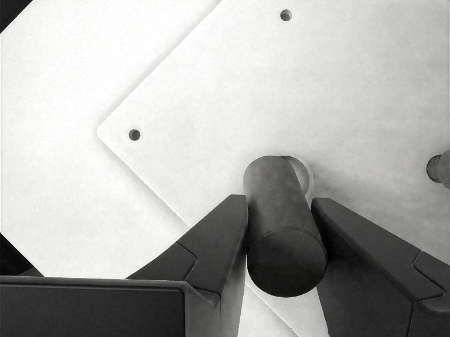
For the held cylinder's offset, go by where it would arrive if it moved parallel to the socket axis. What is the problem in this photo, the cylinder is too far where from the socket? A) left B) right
A

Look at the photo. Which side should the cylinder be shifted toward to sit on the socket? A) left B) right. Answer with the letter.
B

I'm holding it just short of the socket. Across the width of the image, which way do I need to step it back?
To the right.

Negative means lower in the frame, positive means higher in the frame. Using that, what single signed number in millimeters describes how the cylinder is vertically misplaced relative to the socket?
+1 mm

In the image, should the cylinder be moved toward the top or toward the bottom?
Bottom

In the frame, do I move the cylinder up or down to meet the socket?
down

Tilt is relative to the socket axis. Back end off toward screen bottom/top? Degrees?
Toward screen bottom, 17°
